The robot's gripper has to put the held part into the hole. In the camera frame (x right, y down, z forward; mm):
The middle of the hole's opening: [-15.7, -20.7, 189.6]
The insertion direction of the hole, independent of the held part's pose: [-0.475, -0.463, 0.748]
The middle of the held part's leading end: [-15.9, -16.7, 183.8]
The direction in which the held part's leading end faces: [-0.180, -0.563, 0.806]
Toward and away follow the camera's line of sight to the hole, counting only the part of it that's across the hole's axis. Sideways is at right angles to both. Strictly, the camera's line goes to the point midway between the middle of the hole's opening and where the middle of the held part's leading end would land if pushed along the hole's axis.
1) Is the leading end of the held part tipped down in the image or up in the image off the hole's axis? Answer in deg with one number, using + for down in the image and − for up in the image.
-16
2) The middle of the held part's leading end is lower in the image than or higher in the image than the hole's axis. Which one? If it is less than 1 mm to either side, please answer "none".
Lower
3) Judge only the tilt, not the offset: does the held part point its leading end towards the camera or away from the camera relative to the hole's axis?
Away
